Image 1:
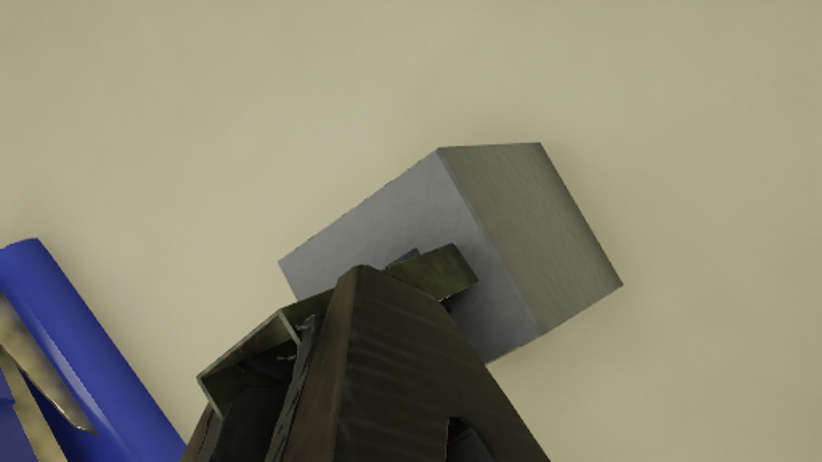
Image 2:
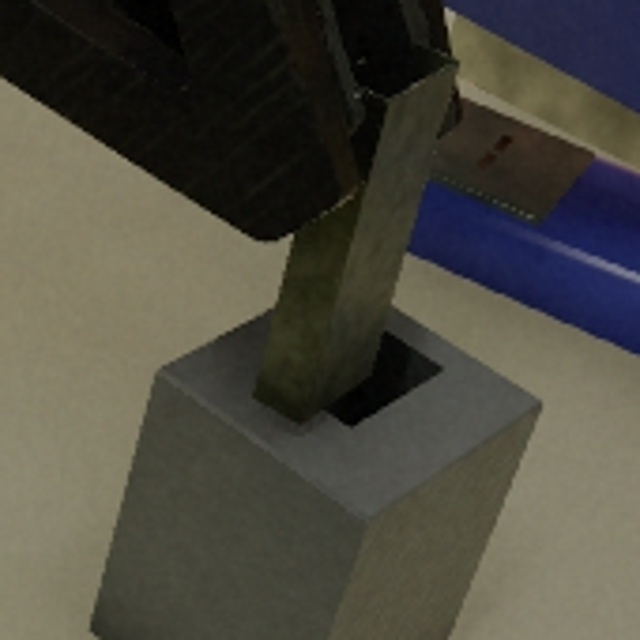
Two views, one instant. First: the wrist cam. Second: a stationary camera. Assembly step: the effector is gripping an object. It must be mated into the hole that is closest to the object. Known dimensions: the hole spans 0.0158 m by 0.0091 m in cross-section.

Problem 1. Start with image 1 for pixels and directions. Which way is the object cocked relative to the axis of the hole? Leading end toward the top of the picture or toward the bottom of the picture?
Up

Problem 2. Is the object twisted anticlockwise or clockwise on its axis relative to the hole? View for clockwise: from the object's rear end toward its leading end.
Anticlockwise

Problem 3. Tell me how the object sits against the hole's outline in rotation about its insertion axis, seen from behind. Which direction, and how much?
Counterclockwise, 4 degrees

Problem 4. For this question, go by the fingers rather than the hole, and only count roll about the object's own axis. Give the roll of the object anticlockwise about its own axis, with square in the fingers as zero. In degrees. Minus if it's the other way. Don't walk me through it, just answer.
1

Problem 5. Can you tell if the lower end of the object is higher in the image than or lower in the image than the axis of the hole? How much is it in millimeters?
0.5 mm higher

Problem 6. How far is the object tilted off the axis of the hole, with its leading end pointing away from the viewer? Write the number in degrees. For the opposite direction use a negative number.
0

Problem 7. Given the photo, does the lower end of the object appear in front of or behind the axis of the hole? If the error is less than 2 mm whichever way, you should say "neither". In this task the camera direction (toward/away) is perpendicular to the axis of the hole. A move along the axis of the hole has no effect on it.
In front

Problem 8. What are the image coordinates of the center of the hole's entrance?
(387, 307)

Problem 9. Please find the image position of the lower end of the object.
(429, 287)

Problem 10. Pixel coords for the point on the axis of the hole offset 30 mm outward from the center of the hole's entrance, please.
(227, 367)

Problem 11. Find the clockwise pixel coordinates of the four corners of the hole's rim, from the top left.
(327, 303), (416, 246), (452, 312), (359, 365)

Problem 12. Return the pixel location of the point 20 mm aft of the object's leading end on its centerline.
(340, 329)

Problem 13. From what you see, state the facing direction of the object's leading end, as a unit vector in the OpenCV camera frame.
[0.47, -0.15, 0.87]

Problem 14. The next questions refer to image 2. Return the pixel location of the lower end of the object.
(312, 386)

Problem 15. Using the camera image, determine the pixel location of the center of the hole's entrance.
(361, 372)

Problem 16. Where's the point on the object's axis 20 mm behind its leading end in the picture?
(361, 207)

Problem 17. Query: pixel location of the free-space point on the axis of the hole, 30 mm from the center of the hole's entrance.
(450, 109)

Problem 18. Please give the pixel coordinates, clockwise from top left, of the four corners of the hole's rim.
(275, 376), (372, 321), (446, 369), (350, 428)

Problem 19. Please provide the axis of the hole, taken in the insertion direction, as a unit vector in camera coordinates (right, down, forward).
[-0.14, 0.81, 0.56]

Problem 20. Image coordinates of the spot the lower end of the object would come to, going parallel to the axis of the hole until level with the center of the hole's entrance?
(309, 396)

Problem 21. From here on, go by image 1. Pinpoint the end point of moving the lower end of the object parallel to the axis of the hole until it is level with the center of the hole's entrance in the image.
(433, 286)
